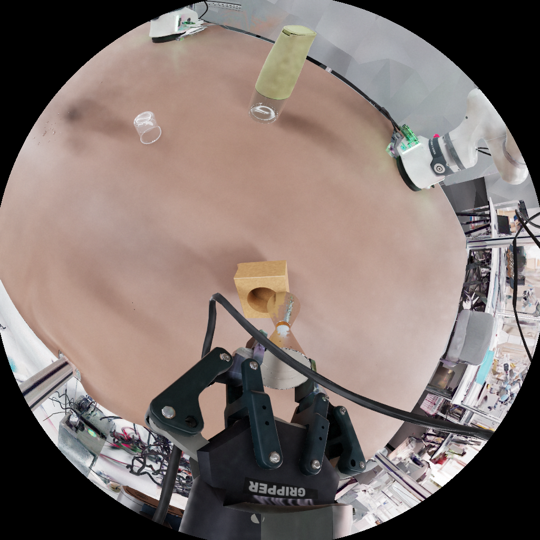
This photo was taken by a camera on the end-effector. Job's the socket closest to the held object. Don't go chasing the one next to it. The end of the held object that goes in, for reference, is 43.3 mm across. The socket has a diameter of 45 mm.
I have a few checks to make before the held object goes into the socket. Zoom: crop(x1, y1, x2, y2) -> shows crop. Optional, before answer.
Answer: crop(200, 250, 360, 410)
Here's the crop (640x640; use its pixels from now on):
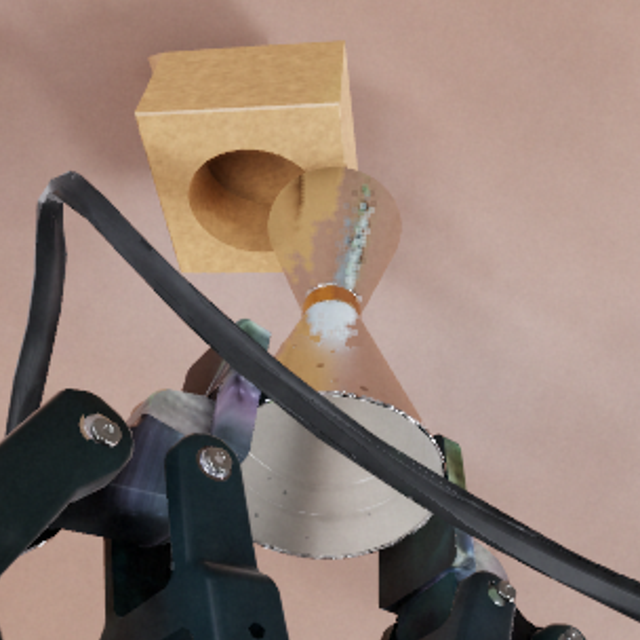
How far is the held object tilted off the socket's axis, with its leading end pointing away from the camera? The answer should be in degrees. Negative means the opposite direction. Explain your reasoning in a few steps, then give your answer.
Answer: If it were straight, the held object would be seen about 43° from end-on
It's seen about 26° from end-on
Its tail end leans 43 - 26 = 17° towards the camera, so its leading end points away from the camera
So: 17
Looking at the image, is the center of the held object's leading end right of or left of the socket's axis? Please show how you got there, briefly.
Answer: Leading end at (334, 228), socket at (254, 203)
Gap along the axis ≈ 7.1 mm
Pushed straight in, it lands at (335, 214)
Its miss has a component of 82.0 px right
Scale that way ≈ 3.02 px/mm
Offset = 82.0 / 3.02 = 27.2 mm
So: right
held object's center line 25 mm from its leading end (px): (333, 265)
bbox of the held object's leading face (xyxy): [268, 166, 401, 285]
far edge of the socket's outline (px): (249, 251)
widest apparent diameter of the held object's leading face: 133 px
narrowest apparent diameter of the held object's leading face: 119 px
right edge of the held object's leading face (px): (400, 237)
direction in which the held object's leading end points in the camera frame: [0.08, -0.26, 0.96]
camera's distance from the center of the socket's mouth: 25.5 cm
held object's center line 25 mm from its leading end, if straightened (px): (330, 284)
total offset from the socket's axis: 27.2 mm
